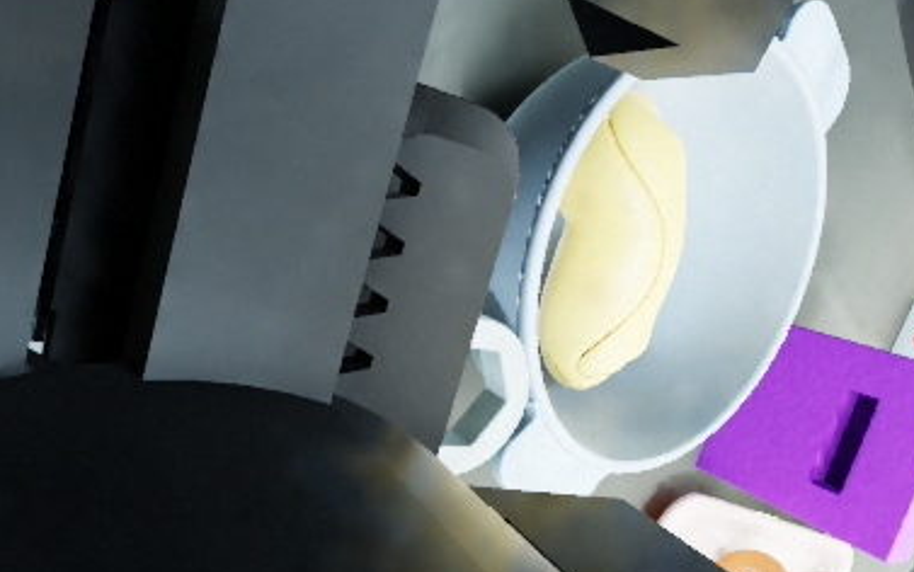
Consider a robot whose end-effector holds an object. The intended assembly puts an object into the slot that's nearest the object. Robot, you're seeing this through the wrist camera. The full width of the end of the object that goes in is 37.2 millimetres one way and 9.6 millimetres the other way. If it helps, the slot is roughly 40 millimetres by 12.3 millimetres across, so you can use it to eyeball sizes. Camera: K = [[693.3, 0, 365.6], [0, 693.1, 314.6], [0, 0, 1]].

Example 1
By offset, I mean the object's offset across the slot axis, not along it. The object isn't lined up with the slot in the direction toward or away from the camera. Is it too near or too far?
Too far

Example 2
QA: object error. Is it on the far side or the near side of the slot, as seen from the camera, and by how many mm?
Far side, 2 mm

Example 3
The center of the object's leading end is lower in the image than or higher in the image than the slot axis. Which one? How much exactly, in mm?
0 mm

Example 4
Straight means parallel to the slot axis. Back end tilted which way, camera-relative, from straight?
Away from the camera.

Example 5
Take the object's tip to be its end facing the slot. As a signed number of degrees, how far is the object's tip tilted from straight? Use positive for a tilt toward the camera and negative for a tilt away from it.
+4°

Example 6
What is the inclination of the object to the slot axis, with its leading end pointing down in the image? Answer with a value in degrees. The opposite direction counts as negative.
-1

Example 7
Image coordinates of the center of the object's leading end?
[513, 399]

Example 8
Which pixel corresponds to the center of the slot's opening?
[842, 441]

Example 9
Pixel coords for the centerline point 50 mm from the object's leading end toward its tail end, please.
[334, 378]

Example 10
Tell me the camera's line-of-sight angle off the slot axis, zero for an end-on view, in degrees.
21°

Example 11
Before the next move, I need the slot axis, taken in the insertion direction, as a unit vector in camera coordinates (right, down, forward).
[0.82, 0.16, 0.55]

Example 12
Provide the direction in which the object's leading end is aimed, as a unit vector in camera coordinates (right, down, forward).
[0.86, 0.15, 0.49]

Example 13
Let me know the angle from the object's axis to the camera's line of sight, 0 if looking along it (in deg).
48°

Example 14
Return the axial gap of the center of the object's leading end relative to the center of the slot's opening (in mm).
181 mm

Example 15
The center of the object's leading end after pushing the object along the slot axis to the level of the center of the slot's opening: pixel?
[837, 442]

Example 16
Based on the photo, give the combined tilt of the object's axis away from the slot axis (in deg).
4°
